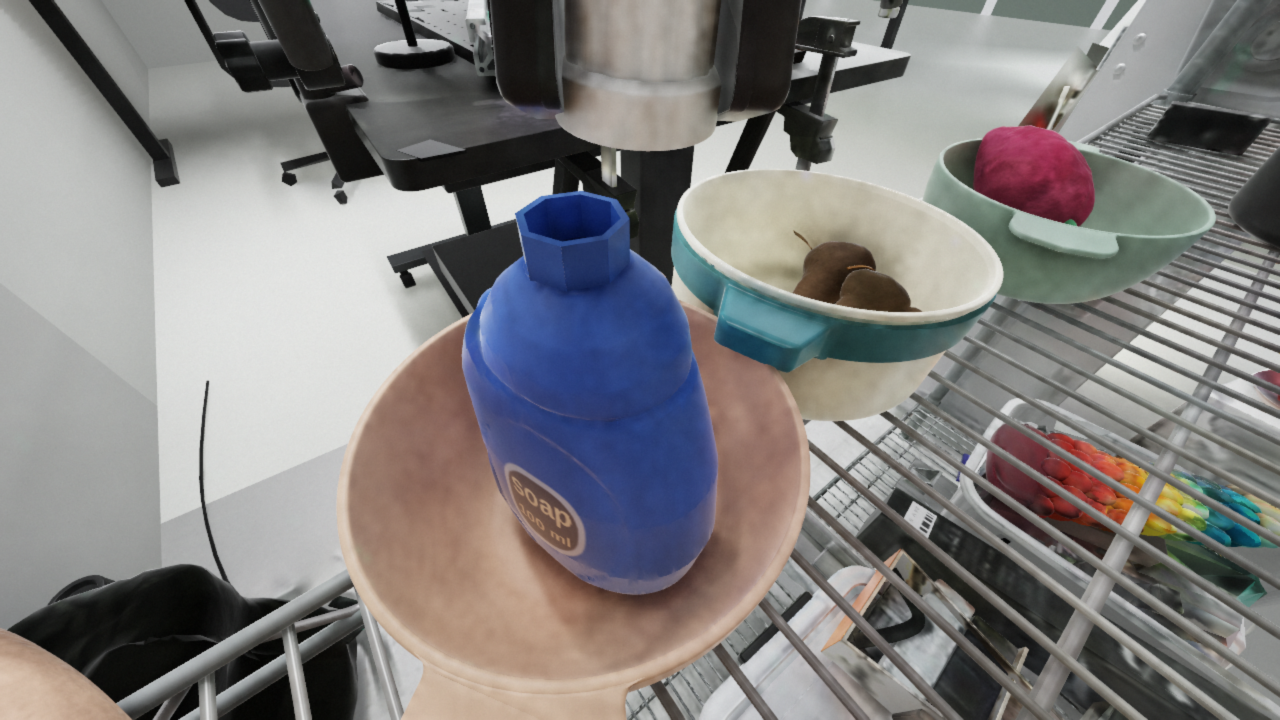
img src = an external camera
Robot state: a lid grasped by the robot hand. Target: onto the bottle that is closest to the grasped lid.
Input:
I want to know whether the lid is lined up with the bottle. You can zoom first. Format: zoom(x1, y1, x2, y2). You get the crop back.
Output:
zoom(340, 0, 780, 440)
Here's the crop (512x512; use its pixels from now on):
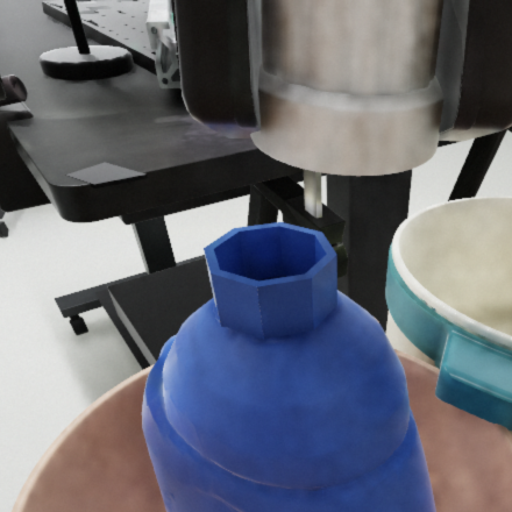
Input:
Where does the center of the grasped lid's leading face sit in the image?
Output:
[344, 139]
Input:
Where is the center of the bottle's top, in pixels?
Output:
[270, 250]
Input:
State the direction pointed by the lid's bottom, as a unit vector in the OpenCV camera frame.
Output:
[-0.07, 0.68, 0.73]
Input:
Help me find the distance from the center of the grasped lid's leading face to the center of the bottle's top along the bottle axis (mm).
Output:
14.0 mm
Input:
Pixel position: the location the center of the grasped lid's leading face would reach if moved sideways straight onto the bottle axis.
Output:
[258, 147]
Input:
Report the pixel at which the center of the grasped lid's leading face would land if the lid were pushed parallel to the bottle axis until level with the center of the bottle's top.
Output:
[344, 240]
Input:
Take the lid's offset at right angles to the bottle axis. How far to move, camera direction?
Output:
2.4 mm toward the camera.
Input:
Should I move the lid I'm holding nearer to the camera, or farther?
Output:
I should move it nearer.
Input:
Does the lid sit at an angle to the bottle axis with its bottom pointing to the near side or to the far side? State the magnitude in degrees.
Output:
Far side, 1 degree
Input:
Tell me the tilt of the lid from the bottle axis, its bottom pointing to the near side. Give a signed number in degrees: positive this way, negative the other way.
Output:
-1
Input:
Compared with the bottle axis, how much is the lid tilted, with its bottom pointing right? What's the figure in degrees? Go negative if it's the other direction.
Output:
-4
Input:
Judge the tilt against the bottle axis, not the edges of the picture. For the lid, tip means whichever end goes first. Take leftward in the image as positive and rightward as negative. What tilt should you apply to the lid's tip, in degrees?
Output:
-4°
